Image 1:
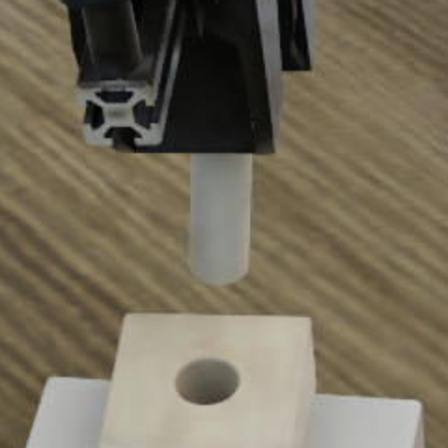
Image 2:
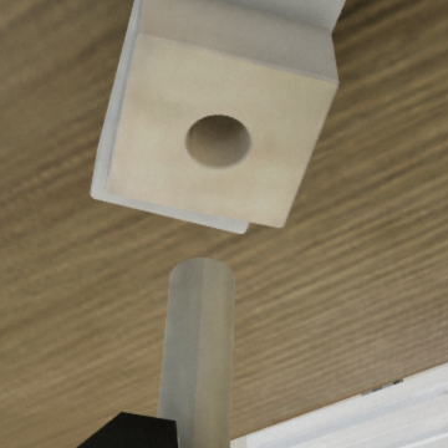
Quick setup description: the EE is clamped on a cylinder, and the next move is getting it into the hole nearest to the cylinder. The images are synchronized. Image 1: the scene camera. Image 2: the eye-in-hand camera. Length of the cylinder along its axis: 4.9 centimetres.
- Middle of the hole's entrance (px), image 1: (206,380)
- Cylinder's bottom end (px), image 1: (218,264)
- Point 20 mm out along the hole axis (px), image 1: (197,285)
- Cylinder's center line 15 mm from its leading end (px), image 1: (220,191)
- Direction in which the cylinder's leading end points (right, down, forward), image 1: [0.01, 0.70, 0.71]
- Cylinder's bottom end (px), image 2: (202,278)
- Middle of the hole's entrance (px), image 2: (218,143)
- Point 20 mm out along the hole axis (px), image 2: (217,232)
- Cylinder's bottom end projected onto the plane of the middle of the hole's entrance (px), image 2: (205,161)
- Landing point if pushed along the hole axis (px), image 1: (230,386)
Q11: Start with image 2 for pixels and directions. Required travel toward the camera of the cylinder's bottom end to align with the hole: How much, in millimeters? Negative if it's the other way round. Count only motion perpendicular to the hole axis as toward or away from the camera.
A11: 3.4
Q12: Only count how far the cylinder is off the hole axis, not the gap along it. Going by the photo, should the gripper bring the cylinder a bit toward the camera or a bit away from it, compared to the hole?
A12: A bit toward the camera, 3.4 mm.
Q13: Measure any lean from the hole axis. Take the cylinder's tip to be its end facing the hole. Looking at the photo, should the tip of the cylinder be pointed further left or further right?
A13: It should be pointed further left.
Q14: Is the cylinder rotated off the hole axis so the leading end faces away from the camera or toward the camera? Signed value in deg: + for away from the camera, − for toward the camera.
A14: -5
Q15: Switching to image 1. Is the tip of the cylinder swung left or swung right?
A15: It's swung left.
